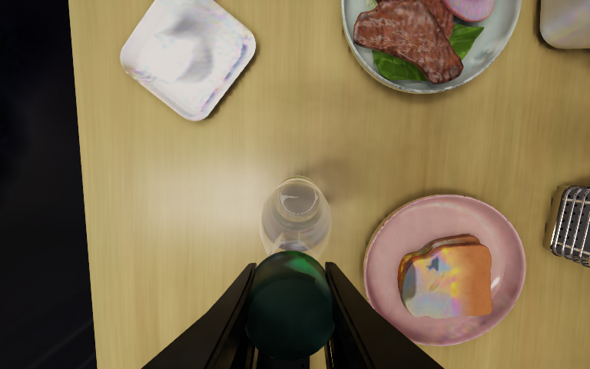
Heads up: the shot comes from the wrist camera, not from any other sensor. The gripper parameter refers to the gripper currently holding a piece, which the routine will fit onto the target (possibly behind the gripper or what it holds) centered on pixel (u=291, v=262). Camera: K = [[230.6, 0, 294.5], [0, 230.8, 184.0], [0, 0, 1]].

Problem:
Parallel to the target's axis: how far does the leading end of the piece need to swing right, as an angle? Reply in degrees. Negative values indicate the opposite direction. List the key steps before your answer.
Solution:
Leading end at [289, 289]
10 mm back along its center line: [290, 304]
If it were straight, that would be at [288, 305]
The difference has a component of 1.7 px right
At about 2.83 px/mm, that's 1.7 / 2.83 = 0.6 mm
Its tail end leans asin(0.6 / 10) = 3° that way, so its leading end points left
Final answer: 3
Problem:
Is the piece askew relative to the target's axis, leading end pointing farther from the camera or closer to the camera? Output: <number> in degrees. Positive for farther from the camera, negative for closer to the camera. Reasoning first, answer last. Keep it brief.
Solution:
If it were straight, the piece would be seen about 31° from end-on
It's seen about 28° from end-on
Its tail end leans 31 - 28 = 3° closer to the camera, so its leading end points farther from the camera
Final answer: 3
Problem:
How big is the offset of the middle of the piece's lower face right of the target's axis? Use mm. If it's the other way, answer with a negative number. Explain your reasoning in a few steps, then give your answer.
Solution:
Leading end at [289, 289], target at [291, 262]
Gap along the axis ≈ 24.7 mm
Pushed straight on, it lands at [292, 262]
Its miss has a component of 0.2 px right
Scale that way ≈ 1.99 px/mm
Offset = 0.2 / 1.99 = 0.1 mm
Final answer: 0.1
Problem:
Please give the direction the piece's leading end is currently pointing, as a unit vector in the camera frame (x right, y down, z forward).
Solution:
[-0.04, -0.07, 1.00]
